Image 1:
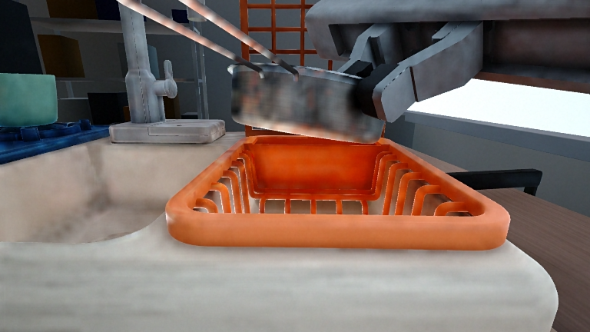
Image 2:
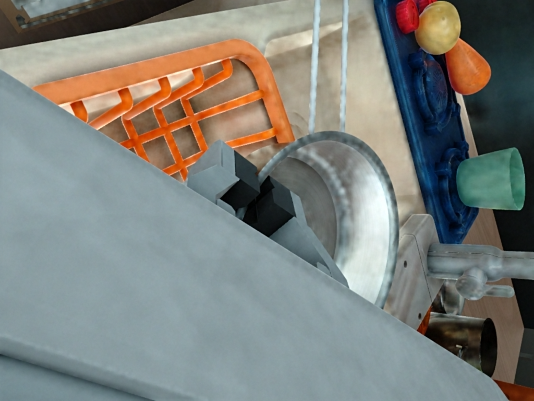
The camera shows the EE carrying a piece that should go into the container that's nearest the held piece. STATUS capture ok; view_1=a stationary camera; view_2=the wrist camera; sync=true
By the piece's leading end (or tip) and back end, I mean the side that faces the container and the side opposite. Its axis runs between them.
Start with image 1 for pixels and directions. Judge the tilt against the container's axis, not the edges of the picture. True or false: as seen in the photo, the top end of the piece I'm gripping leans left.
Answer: False
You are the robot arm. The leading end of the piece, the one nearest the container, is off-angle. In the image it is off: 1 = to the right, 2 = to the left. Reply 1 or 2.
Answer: 2
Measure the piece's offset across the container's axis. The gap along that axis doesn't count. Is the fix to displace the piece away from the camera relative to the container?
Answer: No
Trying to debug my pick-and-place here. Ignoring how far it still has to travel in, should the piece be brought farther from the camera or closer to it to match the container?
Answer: Closer
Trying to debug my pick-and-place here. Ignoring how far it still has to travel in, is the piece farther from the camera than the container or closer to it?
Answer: Farther
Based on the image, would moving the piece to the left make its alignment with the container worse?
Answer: Yes
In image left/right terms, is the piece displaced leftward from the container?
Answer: Yes
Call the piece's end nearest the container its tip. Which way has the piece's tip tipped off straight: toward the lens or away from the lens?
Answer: Toward the lens, by 8°.
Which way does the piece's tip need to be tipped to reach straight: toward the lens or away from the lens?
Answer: Away from the lens, by 8°.
